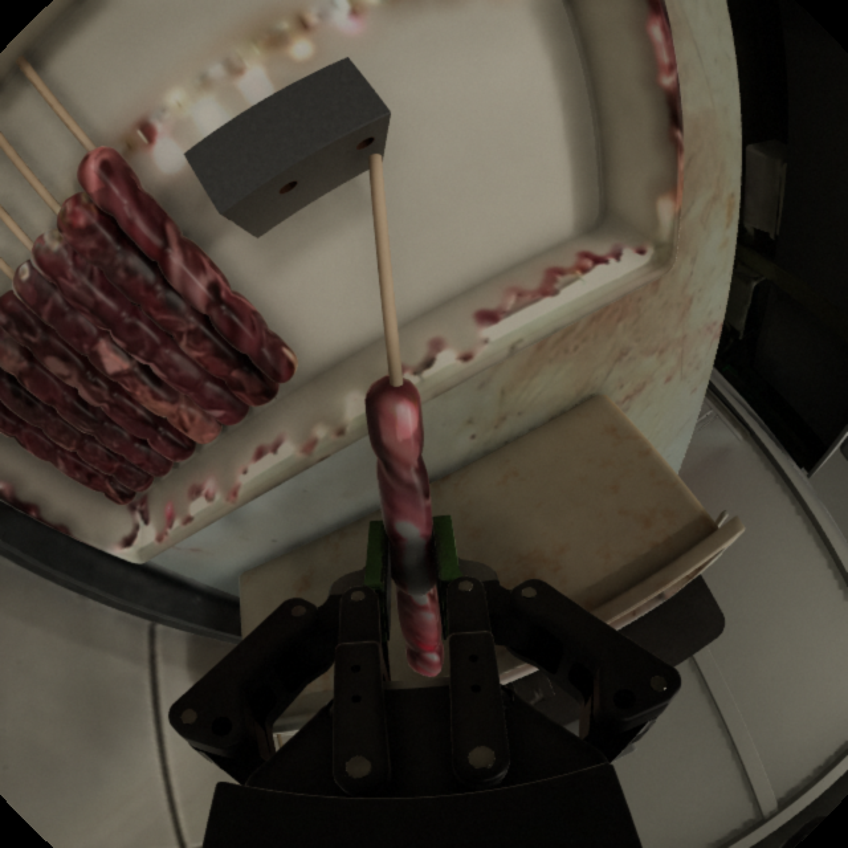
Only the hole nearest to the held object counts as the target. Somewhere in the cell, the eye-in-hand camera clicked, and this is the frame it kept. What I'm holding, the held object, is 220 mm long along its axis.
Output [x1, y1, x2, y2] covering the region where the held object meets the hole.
[330, 100, 470, 240]
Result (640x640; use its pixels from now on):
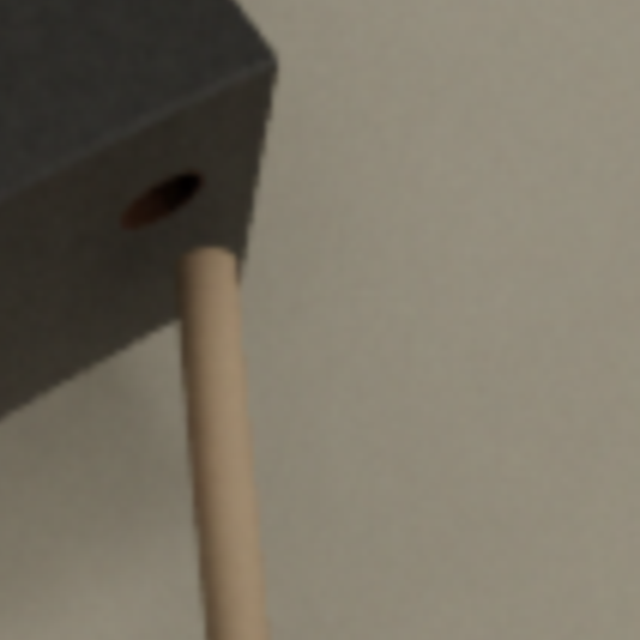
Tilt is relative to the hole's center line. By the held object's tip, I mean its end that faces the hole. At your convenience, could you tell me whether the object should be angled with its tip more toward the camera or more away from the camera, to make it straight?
Toward
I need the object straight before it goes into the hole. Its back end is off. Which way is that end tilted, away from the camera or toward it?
Toward the camera.
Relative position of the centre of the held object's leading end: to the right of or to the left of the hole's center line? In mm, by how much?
0 mm
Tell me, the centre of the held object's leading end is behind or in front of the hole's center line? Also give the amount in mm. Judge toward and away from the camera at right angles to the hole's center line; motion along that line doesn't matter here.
Behind, 7 mm
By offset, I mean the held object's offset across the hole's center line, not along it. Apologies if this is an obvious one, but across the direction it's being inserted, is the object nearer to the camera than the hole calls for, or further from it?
further
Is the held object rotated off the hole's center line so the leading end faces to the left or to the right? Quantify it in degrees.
Right, 26°
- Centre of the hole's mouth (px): [162, 200]
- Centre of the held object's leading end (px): [204, 256]
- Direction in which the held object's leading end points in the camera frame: [-0.08, -0.94, -0.33]
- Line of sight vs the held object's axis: 69°
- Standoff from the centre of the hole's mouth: 2 mm
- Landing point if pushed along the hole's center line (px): [185, 229]
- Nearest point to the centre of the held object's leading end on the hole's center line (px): [182, 229]
